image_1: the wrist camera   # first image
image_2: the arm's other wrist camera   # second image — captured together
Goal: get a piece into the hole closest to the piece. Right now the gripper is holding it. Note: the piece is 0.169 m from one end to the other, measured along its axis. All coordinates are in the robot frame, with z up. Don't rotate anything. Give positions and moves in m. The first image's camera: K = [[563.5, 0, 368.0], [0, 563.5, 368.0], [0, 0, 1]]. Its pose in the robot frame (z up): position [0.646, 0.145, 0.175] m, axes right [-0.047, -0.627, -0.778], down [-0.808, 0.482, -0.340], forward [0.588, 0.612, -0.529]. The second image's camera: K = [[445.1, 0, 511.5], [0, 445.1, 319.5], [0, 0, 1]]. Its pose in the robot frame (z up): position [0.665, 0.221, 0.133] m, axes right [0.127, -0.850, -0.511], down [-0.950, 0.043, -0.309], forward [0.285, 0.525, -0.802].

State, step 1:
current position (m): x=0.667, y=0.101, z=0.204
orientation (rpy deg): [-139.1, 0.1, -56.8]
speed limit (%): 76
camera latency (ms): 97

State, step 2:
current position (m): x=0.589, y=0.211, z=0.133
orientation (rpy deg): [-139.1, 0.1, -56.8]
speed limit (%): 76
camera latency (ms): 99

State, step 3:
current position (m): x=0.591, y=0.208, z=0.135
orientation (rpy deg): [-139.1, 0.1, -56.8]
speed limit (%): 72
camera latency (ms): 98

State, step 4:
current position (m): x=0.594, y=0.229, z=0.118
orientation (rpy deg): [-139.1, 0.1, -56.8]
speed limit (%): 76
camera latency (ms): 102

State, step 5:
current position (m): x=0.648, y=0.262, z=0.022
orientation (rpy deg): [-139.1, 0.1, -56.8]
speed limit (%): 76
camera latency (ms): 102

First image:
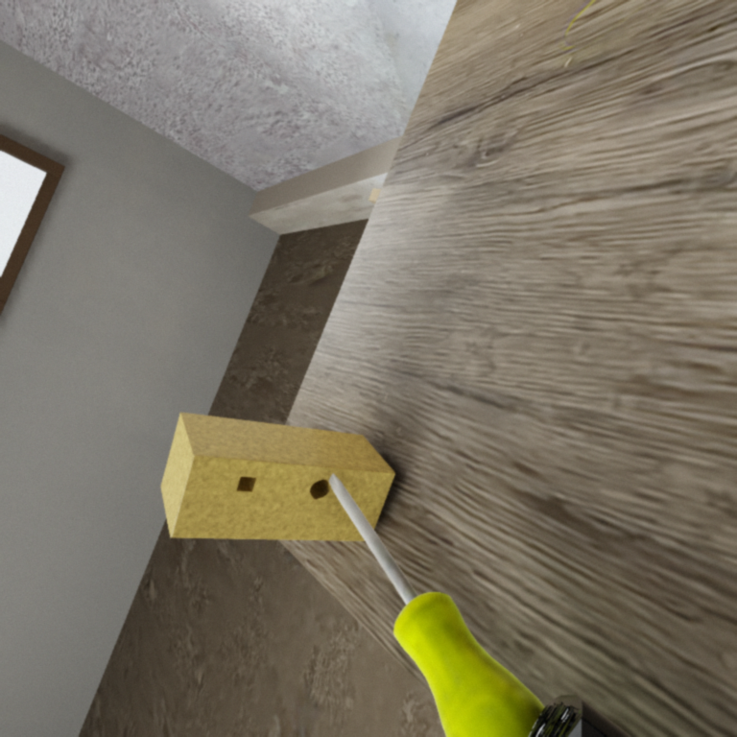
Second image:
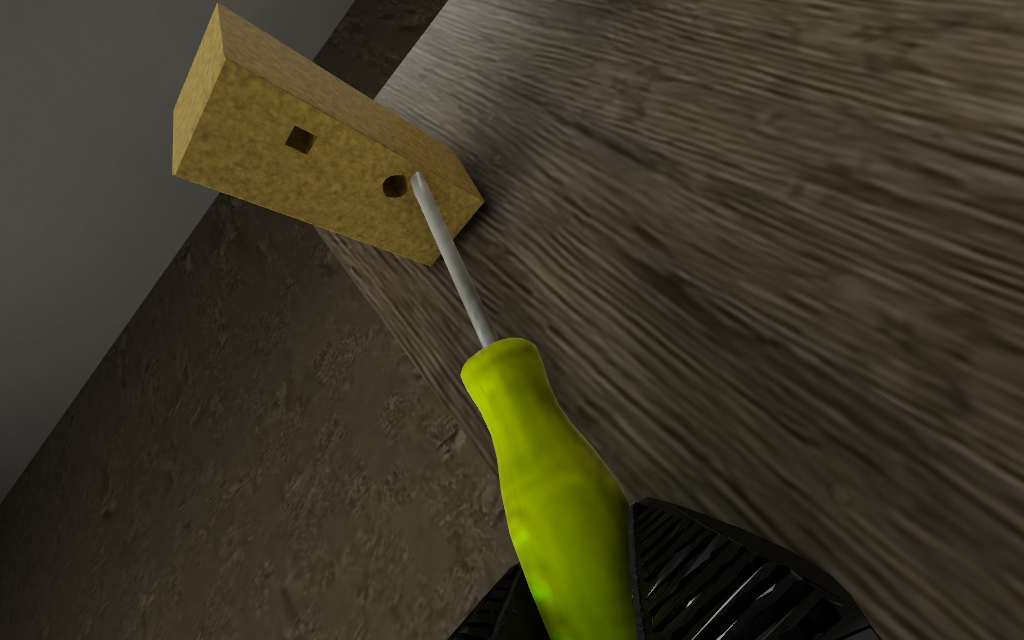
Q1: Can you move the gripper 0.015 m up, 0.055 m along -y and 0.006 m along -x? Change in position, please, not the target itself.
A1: x=-0.006, y=-0.055, z=0.015

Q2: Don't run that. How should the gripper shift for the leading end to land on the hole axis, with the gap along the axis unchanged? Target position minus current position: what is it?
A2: x=-0.005, y=0.007, z=-0.001

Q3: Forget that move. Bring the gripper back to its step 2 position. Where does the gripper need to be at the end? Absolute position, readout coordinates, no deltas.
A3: x=0.589, y=0.211, z=0.133
